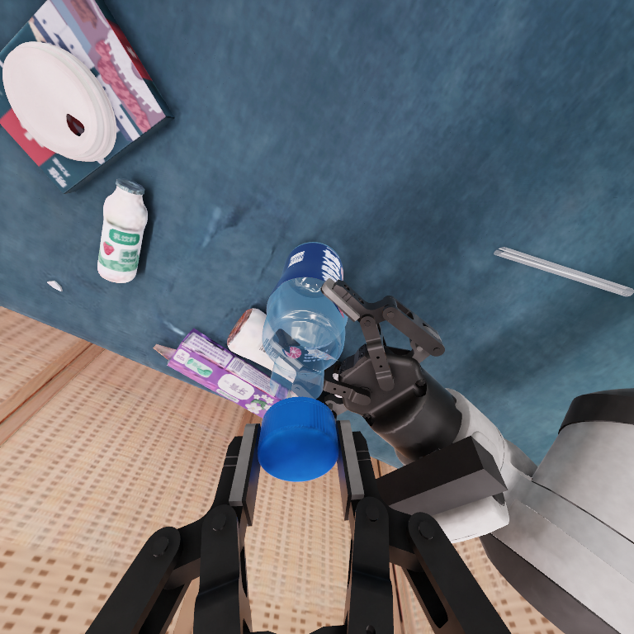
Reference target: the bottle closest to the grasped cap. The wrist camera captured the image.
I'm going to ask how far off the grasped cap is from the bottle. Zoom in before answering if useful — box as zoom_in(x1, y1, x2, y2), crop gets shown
zoom_in(220, 320, 360, 460)
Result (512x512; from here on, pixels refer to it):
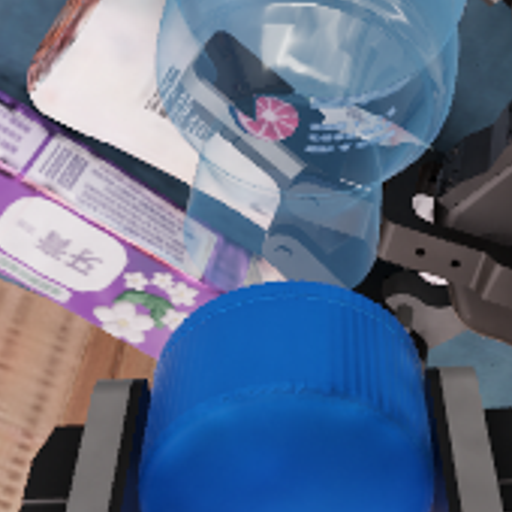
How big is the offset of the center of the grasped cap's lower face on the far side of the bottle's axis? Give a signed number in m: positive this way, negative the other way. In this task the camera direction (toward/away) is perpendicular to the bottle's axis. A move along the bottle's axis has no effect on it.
0.003
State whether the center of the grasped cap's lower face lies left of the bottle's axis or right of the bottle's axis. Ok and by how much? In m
0.004 m right
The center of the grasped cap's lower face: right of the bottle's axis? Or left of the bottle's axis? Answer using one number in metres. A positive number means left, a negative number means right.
-0.004
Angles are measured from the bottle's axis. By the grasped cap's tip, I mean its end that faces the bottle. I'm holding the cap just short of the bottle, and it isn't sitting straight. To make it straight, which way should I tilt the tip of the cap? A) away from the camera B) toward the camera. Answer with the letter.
B
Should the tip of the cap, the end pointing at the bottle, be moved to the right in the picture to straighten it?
Yes
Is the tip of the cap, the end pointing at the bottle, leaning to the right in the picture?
No
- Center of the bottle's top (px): (279, 242)
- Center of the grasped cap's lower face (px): (289, 382)
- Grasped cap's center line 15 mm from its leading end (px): (288, 469)
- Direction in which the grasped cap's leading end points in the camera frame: [-0.05, -0.43, 0.90]
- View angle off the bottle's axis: 49°
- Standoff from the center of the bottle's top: 0.024 m
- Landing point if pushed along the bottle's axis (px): (303, 256)
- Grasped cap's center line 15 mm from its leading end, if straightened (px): (278, 479)
